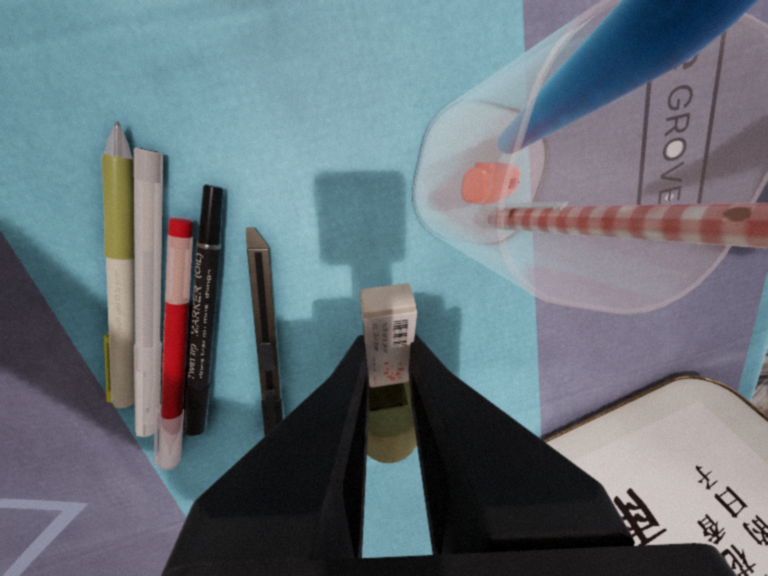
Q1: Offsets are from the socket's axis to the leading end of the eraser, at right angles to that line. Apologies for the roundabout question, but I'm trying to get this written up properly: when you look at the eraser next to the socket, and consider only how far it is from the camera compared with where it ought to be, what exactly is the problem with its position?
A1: It's too close to the camera
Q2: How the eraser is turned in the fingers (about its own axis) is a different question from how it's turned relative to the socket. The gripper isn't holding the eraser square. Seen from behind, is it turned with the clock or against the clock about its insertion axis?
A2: It's turned against the clock.
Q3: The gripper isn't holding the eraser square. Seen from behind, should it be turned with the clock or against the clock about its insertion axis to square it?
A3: It should be turned with the clock.
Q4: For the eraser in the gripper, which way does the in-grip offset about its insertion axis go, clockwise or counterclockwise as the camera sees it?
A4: counterclockwise
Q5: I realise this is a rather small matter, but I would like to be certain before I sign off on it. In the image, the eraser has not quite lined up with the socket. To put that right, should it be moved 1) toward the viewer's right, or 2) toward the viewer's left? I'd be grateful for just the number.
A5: 2
